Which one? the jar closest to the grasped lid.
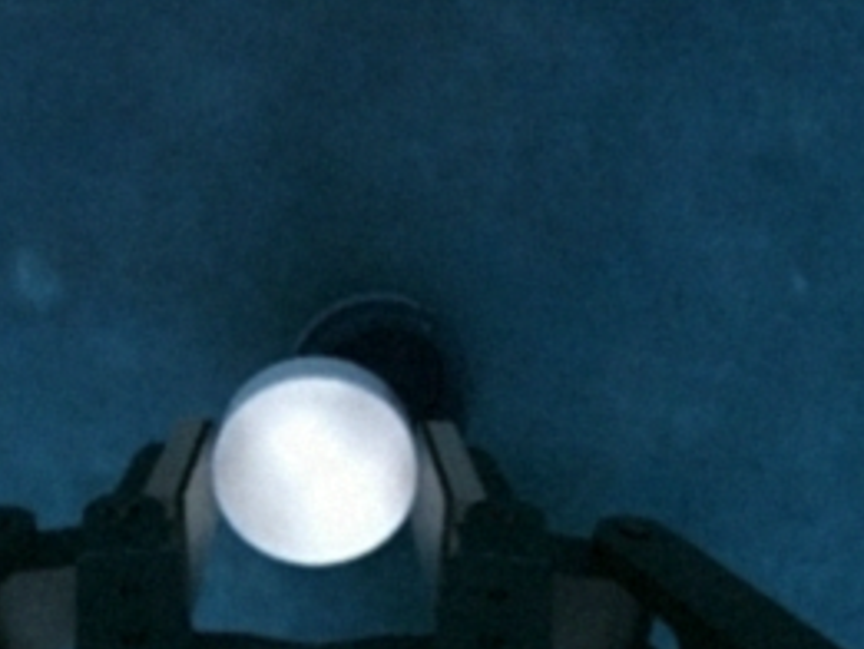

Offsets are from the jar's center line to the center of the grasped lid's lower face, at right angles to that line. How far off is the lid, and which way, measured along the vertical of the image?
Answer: 8.8 mm toward the bottom

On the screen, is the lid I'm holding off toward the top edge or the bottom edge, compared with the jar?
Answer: bottom

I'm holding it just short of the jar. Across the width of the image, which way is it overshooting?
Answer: To the left.

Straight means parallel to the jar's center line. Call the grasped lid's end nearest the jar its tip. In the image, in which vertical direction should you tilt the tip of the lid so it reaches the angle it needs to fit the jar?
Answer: Down

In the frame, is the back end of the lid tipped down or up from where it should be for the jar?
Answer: down

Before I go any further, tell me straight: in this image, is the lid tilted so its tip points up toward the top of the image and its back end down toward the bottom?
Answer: Yes
